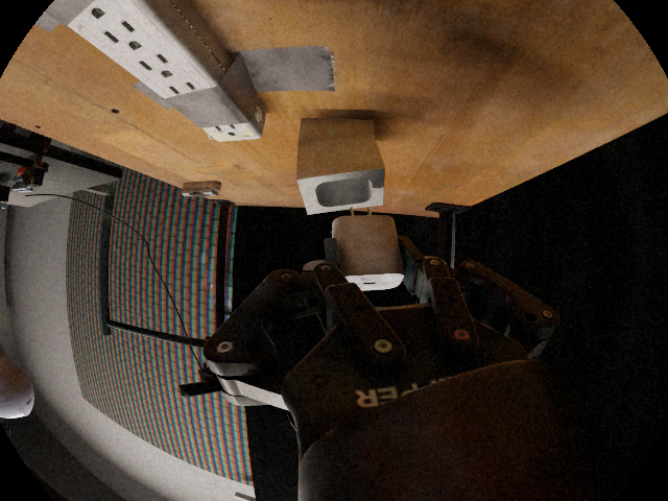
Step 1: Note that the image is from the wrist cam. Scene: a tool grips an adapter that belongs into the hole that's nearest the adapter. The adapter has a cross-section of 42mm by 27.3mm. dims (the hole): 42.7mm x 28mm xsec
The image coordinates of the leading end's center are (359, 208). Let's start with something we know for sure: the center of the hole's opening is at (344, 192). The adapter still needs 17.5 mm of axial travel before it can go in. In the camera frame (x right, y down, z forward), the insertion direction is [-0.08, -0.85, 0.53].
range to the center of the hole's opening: 19.9 cm
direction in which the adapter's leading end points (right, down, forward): [-0.05, -0.88, 0.47]
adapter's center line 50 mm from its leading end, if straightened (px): (370, 269)
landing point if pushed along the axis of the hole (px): (356, 190)
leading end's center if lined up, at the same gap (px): (346, 210)
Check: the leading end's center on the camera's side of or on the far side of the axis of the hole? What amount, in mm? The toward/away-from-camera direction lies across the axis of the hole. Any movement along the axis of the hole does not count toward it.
0 mm
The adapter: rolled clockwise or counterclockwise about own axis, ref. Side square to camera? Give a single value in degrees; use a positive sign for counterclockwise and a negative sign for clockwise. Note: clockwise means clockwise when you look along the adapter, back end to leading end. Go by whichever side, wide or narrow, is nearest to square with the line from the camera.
-11
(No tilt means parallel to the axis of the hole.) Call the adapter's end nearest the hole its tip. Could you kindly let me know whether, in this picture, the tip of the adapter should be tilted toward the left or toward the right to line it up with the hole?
The tip should be tilted toward the left.
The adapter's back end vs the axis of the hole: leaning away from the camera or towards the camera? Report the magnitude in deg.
away, 3°
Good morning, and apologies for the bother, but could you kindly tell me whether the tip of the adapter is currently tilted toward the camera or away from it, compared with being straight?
Toward
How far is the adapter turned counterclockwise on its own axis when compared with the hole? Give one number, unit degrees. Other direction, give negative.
-8
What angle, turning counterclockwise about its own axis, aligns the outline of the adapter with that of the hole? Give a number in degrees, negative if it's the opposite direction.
8
